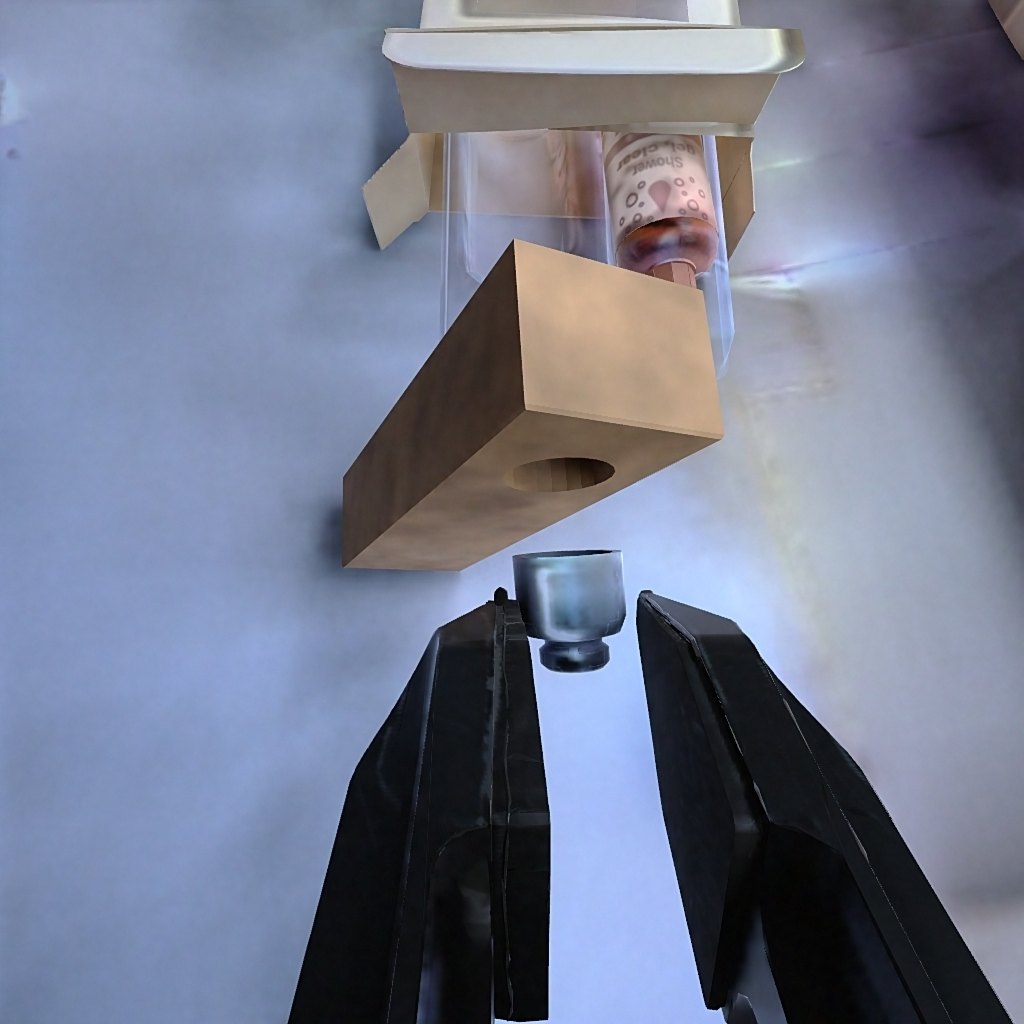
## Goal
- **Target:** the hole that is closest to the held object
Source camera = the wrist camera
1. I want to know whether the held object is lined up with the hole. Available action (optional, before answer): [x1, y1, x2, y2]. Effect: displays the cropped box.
[360, 420, 690, 750]
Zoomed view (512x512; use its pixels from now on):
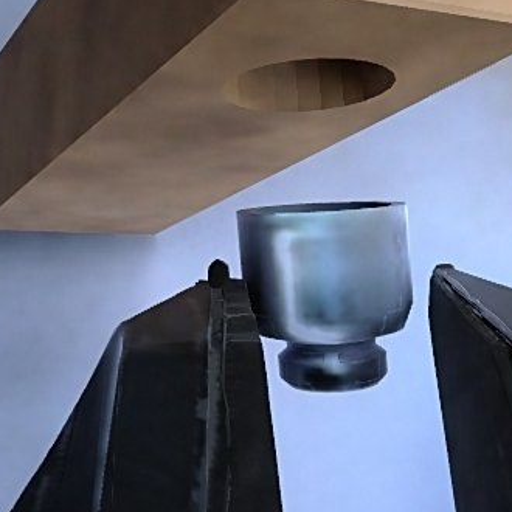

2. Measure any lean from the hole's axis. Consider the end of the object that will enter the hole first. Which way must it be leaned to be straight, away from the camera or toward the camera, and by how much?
Away from the camera, 15°

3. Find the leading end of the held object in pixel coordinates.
(320, 205)

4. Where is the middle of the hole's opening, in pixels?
(308, 87)

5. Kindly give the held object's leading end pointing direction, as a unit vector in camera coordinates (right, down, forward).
[-0.07, -1.00, 0.01]

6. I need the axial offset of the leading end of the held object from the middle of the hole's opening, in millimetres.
12.1 mm

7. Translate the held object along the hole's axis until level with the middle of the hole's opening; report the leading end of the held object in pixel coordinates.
(311, 93)

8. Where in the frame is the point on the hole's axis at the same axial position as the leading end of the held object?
(317, 201)

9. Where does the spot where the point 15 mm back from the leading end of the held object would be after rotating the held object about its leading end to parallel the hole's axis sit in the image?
(332, 353)

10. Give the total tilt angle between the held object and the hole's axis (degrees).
15°
